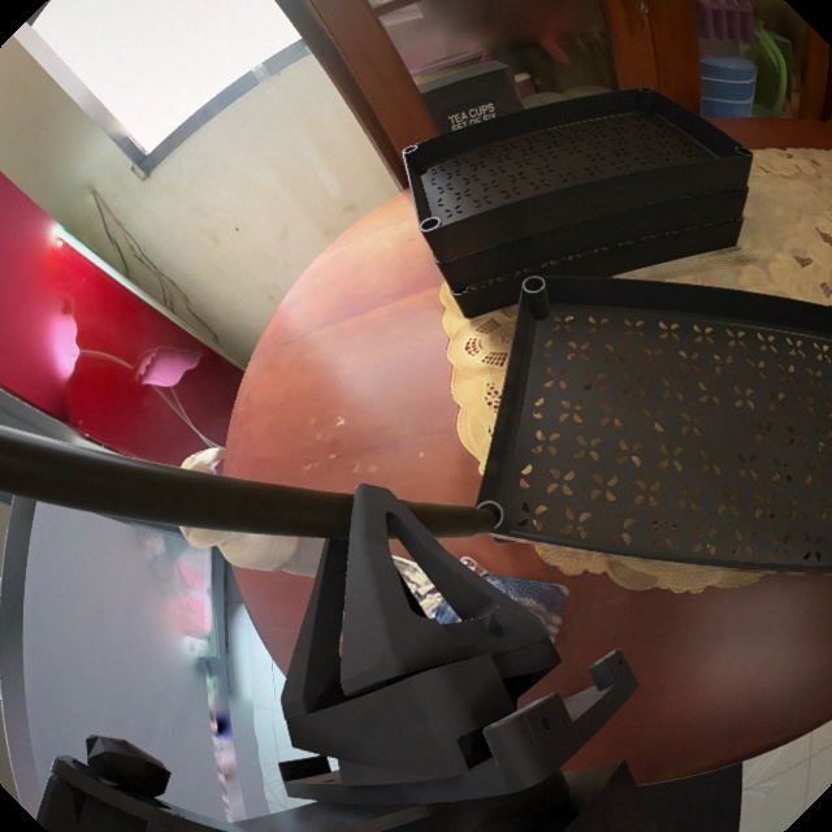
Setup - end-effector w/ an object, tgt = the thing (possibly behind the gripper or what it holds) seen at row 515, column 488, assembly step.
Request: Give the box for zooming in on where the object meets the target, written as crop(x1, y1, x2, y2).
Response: crop(430, 450, 560, 580)
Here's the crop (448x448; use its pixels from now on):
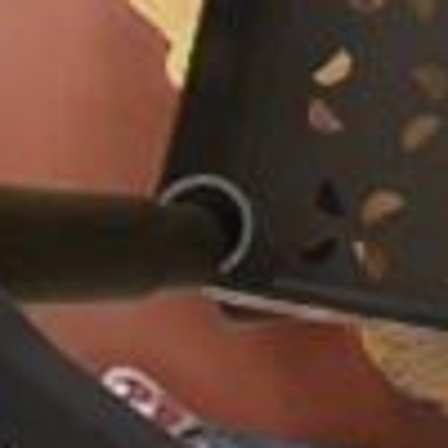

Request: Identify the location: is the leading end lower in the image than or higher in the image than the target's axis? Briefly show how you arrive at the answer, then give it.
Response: Leading end at [190, 248], target at [200, 227]
Gap along the axis ≈ 9.6 mm
Pushed straight in, it lands at [203, 258]
Its miss has a component of 31.1 px toward the bottom of the picture
Scale that way ≈ 6.0 px/mm
Offset = 31.1 / 6.0 = 5.2 mm
So: lower

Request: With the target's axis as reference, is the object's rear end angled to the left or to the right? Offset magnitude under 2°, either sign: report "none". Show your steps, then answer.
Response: Leading end at [190, 248]
30 mm back along its center line: [70, 246]
If it were straight, that would be at [142, 210]
The difference has a component of 77.7 px to the left
At about 7.13 px/mm, that's 77.7 / 7.13 = 10.9 mm
Its rear end leans asin(10.9 / 30) = 21° that way, so its leading end points to the right
So: left

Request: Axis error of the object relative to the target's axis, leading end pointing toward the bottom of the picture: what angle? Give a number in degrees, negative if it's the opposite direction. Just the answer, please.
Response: -7

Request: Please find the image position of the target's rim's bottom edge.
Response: [202, 269]

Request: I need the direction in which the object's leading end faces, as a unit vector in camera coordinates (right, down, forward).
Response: [0.69, 0.22, 0.69]

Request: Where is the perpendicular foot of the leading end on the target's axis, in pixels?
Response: [187, 216]
